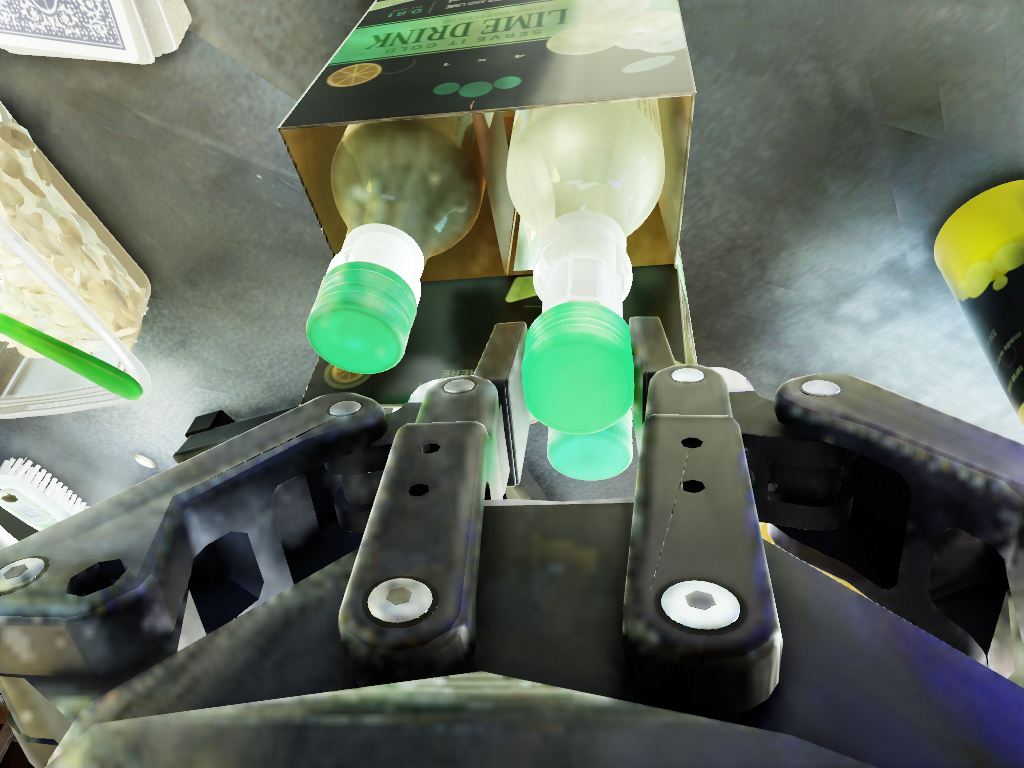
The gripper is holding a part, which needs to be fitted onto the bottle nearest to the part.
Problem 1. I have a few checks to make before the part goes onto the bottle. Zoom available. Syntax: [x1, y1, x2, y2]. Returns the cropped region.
[480, 250, 690, 460]
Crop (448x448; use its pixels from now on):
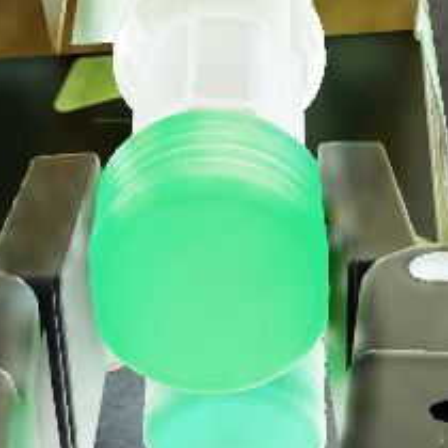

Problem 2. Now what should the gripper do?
Swing the part's back end 17.1° farther from the camera, pivoting on its leading end. Then push it straight on.

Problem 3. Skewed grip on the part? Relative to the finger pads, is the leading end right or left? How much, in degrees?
0.8° right
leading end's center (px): [212, 209]
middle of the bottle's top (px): [215, 162]
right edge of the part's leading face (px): [329, 211]
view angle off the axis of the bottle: 43.4°
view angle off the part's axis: 28.2°
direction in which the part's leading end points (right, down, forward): [0.11, -0.52, 0.85]
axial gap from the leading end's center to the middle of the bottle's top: 7.6 mm
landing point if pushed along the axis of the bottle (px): [213, 160]
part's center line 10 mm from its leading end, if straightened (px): [210, 277]
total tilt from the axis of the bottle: 17.1°
